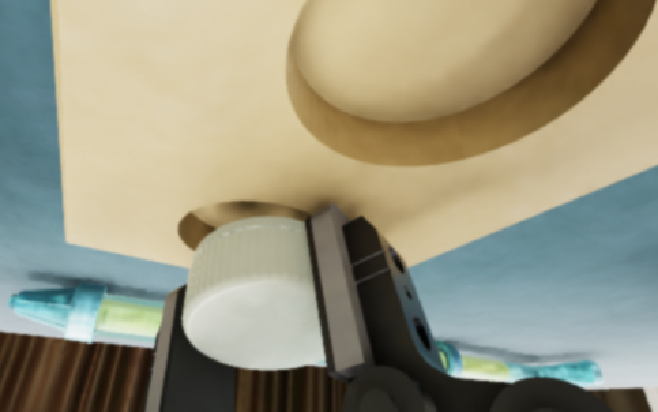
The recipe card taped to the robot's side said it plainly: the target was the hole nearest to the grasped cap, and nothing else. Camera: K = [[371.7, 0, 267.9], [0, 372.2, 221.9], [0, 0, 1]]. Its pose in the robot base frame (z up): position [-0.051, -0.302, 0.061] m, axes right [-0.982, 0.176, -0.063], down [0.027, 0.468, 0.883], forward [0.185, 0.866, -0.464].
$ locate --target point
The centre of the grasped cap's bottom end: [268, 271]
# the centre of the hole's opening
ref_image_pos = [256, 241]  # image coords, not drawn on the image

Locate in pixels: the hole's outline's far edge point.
[255, 268]
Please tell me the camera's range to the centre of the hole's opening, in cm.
10.5 cm
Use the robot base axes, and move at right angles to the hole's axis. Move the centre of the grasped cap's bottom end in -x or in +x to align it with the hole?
+x
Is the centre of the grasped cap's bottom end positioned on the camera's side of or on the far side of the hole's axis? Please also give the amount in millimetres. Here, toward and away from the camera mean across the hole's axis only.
0.0 mm
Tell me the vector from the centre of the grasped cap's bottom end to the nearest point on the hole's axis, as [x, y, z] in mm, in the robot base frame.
[3.8, -0.9, 0.0]
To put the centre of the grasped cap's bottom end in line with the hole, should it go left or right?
left
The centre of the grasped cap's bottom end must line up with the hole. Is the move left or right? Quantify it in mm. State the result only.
3.9 mm left
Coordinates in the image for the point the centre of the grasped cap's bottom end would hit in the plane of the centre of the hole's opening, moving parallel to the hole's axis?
[270, 242]
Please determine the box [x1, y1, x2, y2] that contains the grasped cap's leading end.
[191, 215, 344, 313]
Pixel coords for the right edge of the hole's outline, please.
[333, 246]
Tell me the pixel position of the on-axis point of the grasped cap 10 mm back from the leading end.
[268, 302]
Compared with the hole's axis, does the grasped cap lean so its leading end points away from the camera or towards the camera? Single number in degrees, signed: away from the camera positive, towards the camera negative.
19
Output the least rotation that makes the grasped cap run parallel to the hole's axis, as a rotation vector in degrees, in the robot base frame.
[-18, 7, 0]
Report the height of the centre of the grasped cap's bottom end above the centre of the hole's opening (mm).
8.8
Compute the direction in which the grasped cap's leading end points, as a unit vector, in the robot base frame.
[0.12, 0.31, -0.94]
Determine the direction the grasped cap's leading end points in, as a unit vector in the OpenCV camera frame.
[0.00, -0.69, 0.73]
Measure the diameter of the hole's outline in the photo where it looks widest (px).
157
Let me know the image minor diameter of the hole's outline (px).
67
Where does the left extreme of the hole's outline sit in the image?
[178, 235]
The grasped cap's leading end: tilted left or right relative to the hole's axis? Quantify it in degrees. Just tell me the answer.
3° left
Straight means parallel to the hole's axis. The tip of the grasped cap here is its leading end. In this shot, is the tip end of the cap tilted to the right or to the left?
It's tilted to the left.
